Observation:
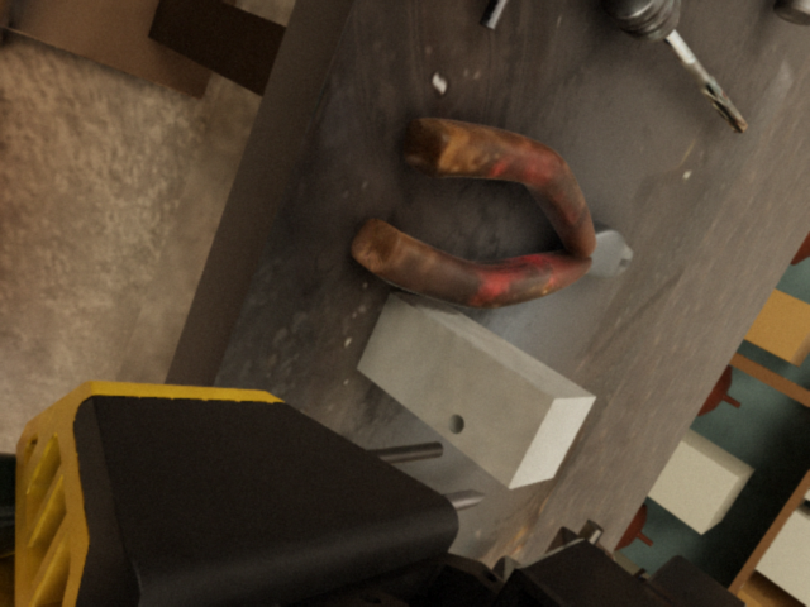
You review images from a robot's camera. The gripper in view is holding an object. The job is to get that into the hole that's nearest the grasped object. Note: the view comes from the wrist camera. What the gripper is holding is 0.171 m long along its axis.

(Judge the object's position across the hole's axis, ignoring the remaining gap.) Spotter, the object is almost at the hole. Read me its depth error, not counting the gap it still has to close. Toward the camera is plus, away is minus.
-2 mm

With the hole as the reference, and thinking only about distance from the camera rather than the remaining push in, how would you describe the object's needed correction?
Closer to the camera

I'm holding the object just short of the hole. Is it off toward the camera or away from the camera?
It's off away from the camera.

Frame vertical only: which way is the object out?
Toward the bottom
